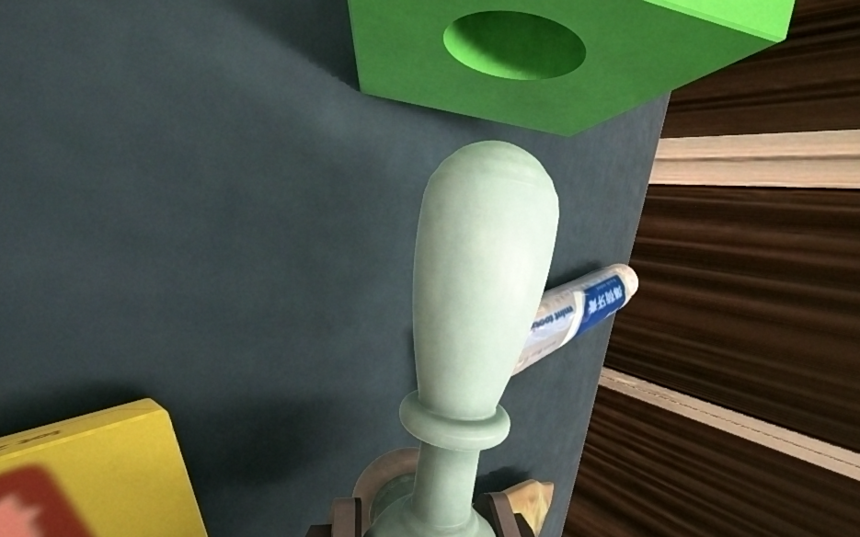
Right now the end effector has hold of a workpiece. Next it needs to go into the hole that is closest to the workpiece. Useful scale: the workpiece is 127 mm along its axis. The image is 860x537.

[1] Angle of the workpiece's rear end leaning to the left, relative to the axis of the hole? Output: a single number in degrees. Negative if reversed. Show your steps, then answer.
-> Leading end at [501, 143]
50 mm back along its center line: [465, 354]
If it were straight, that would be at [471, 352]
The difference has a component of 5.3 px to the left
At about 4.08 px/mm, that's 5.3 / 4.08 = 1.3 mm
Its rear end leans asin(1.3 / 50) = 1° that way, so its leading end points to the right
Answer: +1

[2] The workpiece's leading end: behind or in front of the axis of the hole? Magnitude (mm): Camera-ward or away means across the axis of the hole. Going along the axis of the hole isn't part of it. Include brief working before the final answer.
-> Leading end at [501, 143], hole at [513, 50]
Gap along the axis ≈ 21.8 mm
Pushed straight in, it lands at [517, 40]
Its miss has a component of 10.4 px toward the viewer
Scale that way ≈ 2.16 px/mm
Offset = 10.4 / 2.16 = 4.8 mm
Answer: In front, 4.8 mm

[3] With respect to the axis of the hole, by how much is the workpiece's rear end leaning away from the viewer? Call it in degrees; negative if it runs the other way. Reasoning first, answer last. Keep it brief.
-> Leading end at [501, 143]
50 mm back along its center line: [465, 354]
If it were straight, that would be at [471, 352]
The difference has a component of 3.0 px toward the viewer
At about 1.21 px/mm, that's 3.0 / 1.21 = 2.5 mm
Its rear end leans asin(2.5 / 50) = 3° that way, so its leading end points away from the viewer
Answer: -3

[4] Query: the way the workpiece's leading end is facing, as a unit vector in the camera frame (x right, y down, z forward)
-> [0.17, -0.98, -0.10]

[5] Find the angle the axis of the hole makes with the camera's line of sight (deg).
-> 66°
